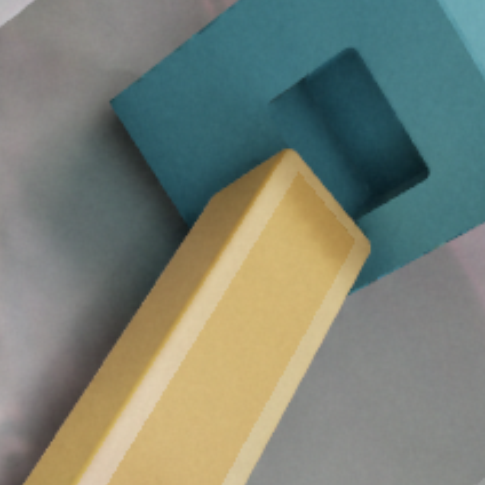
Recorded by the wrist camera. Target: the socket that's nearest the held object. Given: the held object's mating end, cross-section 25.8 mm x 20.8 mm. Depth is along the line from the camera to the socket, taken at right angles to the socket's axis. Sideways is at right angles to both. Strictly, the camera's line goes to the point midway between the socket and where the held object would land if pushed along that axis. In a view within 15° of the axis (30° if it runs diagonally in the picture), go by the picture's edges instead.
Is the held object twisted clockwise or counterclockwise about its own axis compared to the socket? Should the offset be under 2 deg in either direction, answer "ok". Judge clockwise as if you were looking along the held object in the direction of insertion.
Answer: ok

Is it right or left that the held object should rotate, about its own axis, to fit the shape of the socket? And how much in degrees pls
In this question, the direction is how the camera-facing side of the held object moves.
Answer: 0 deg

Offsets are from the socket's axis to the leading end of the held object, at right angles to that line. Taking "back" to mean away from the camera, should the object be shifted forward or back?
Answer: forward

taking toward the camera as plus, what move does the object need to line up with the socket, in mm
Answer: +16.6 mm

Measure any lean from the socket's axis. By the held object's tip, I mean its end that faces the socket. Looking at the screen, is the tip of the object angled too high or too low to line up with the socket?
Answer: Too high

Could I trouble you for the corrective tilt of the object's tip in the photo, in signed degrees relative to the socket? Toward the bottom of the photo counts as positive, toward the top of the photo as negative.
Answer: +13°

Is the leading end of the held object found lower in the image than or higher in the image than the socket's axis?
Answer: Lower

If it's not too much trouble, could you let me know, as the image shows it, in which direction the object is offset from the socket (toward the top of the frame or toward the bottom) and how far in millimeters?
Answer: Toward the bottom of the frame, 5.4 mm

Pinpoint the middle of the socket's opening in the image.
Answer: (346, 139)

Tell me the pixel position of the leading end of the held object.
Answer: (293, 218)

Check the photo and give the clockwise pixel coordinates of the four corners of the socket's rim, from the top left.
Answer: (262, 105), (352, 43), (433, 175), (339, 229)

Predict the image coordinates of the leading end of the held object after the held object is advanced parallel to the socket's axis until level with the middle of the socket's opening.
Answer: (301, 211)

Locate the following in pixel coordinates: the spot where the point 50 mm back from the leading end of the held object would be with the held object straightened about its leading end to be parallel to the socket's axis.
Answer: (152, 330)
